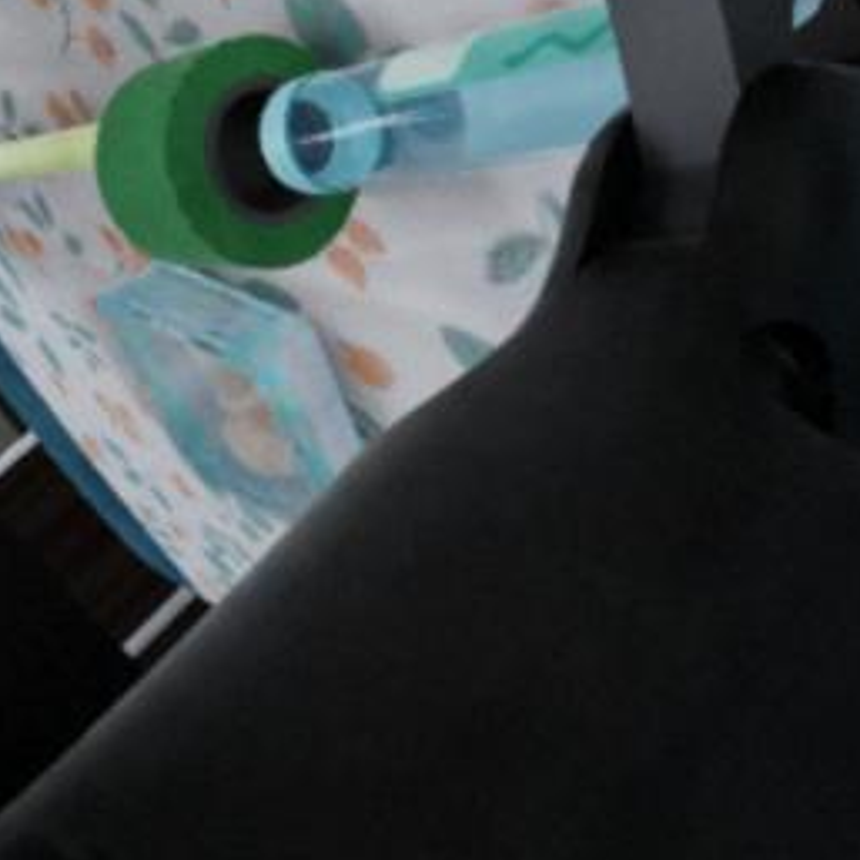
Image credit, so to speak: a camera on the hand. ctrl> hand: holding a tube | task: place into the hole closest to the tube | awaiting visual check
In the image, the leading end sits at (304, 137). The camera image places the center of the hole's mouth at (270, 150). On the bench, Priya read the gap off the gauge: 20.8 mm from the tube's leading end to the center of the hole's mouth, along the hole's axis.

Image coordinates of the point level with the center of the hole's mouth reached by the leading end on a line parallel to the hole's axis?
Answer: (262, 144)
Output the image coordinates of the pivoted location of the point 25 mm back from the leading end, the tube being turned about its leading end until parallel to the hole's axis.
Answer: (363, 127)
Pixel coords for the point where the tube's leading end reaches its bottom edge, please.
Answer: (314, 192)
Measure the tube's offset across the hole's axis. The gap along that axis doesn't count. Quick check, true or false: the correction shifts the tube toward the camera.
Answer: False
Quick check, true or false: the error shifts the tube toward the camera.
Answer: True
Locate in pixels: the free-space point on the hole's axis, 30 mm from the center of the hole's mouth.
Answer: (333, 141)
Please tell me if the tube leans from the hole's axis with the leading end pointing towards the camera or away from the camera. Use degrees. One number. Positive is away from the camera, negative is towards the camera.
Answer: 1
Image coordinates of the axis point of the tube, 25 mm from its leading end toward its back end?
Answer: (362, 126)
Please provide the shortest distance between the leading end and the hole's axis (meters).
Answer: 0.0032
